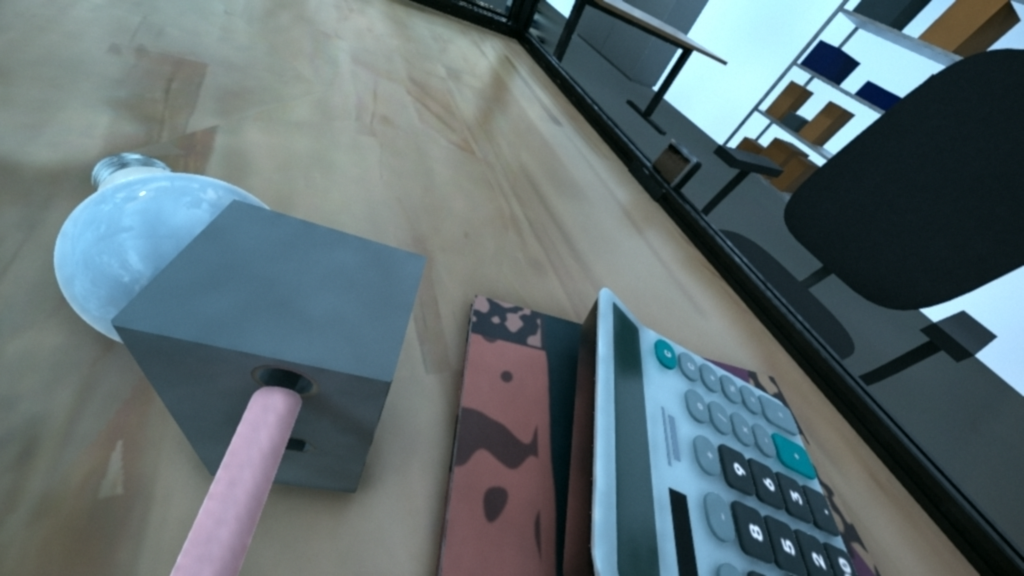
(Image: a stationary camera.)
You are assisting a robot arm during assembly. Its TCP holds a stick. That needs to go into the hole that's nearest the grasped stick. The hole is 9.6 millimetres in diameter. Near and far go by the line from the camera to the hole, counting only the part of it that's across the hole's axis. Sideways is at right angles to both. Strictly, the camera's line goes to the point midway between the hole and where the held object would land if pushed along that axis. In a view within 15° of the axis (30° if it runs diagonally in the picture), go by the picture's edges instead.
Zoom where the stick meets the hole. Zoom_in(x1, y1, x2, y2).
zoom_in(60, 316, 320, 576)
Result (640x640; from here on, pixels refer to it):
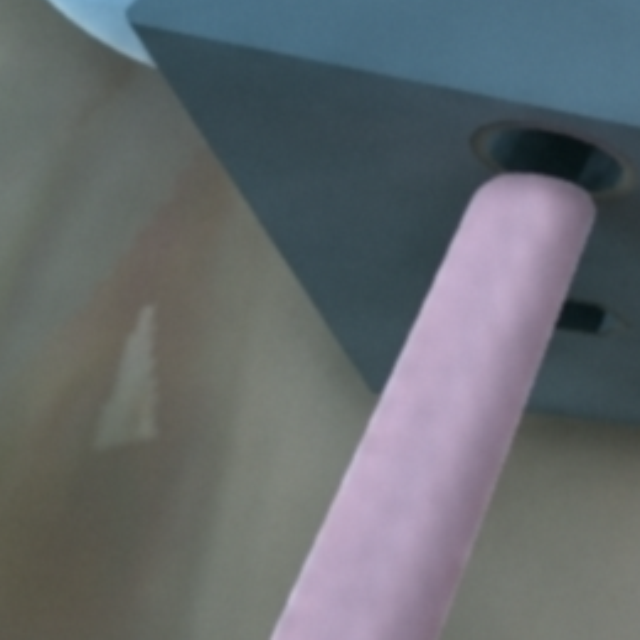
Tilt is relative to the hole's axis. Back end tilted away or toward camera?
away
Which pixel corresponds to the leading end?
(545, 183)
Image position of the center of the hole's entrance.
(556, 162)
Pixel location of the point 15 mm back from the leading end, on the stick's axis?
(452, 408)
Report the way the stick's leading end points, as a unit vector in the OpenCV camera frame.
[0.06, -0.83, 0.55]
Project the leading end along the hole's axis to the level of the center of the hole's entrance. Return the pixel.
(555, 164)
